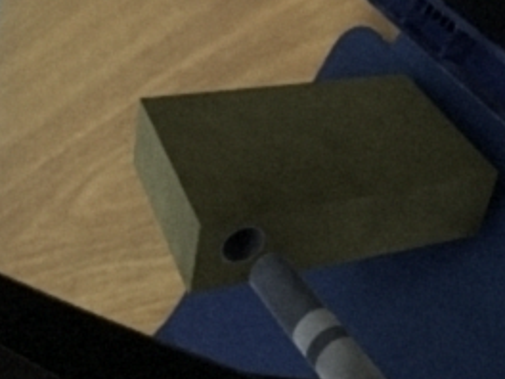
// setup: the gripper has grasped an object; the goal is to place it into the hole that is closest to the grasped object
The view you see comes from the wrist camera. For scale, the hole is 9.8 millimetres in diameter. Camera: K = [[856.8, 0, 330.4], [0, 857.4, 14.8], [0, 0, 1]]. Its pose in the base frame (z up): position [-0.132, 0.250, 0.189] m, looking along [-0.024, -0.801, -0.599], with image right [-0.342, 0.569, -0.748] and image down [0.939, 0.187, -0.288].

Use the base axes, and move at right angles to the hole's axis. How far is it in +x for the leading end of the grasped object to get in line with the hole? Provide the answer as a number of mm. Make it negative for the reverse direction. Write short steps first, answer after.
Move right ≈ -2.2 mm, along [-0.73, 0.24, -0.64]
Move away from the camera ≈ 6.5 mm, along [0.61, -0.20, -0.77]
x: -2.2 × -0.73 + 6.5 × 0.61 = 5.6 mm
Answer: 5.6
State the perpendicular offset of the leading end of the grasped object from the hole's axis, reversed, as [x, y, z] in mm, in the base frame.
[5.5, -1.8, -3.6]
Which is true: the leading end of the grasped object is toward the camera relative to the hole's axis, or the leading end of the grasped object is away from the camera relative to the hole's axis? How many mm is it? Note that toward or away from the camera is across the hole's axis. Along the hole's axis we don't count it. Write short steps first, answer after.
Leading end at (267, 269), hole at (242, 244)
Gap along the axis ≈ 14.7 mm
Pushed straight in, it lands at (242, 222)
Its miss has a component of 19.6 px toward the camera
Scale that way ≈ 3.04 px/mm
Offset = 19.6 / 3.04 = 6.4 mm
Answer: toward, 6.4 mm
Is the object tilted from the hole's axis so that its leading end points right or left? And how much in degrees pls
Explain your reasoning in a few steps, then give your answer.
Leading end at (267, 269)
20 mm back along its center line: (318, 334)
If it were straight, that would be at (306, 342)
The difference has a component of 14.1 px right
At about 5.37 px/mm, that's 14.1 / 5.37 = 2.6 mm
Its tail end leans asin(2.6 / 20) = 7° that way, so its leading end points left
Answer: left, 7°
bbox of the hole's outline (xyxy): [222, 227, 263, 261]
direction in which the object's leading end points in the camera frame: [-0.54, -0.40, 0.74]
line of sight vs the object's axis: 51°
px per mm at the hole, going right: 4.6
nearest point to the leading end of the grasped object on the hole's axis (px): (267, 291)
